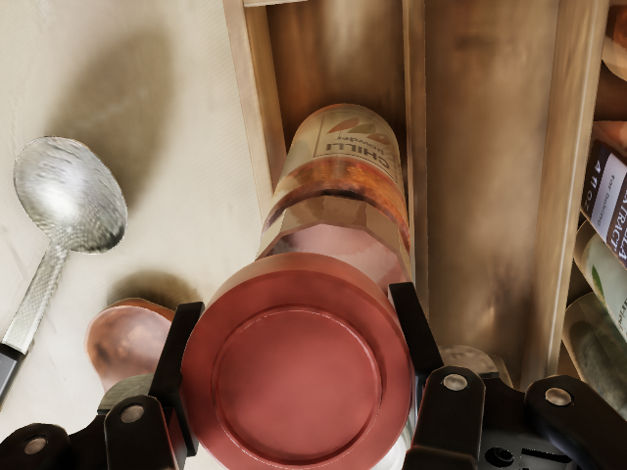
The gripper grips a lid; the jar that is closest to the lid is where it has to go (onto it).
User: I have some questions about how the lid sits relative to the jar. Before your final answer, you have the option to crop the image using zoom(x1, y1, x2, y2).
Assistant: zoom(170, 80, 550, 460)
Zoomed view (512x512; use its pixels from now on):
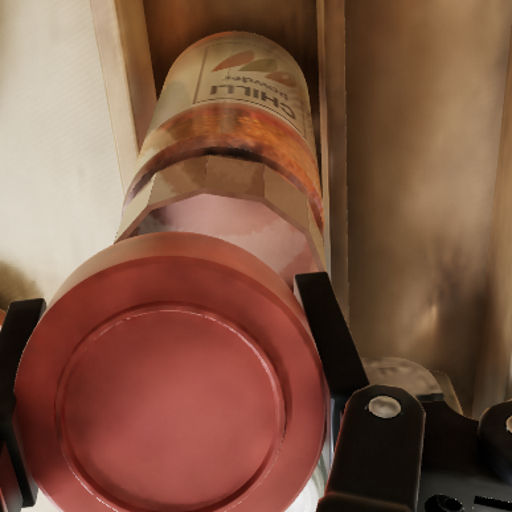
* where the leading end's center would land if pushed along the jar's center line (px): (187, 292)
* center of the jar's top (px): (216, 284)
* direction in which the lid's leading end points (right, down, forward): [0.01, -0.14, 0.99]

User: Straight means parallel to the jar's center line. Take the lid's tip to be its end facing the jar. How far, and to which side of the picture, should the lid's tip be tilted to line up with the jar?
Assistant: 2° to the right

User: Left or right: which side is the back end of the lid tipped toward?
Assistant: Right
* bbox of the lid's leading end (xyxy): [33, 231, 316, 503]
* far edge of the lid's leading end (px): (160, 503)

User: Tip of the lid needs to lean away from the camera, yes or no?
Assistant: No

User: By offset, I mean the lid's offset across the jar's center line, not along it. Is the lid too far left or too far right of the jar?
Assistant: left

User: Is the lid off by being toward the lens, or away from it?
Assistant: Away from the lens, 3 mm.

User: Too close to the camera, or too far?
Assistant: Too far.
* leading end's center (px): (174, 371)
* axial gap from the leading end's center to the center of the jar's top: 27 mm
